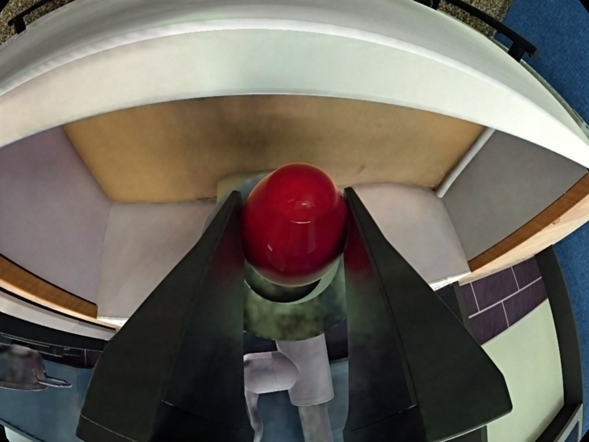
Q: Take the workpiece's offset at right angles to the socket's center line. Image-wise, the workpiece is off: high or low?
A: High
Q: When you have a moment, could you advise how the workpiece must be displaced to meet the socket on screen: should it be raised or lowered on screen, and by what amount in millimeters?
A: Lowered, 4 mm
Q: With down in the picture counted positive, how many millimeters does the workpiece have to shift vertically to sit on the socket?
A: 4 mm
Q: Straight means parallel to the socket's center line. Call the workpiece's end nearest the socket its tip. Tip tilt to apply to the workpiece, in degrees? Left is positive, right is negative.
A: +3°
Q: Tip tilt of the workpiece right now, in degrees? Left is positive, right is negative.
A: -3°
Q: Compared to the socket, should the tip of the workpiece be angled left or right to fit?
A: Left.
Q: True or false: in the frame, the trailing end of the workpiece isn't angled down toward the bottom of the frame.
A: True
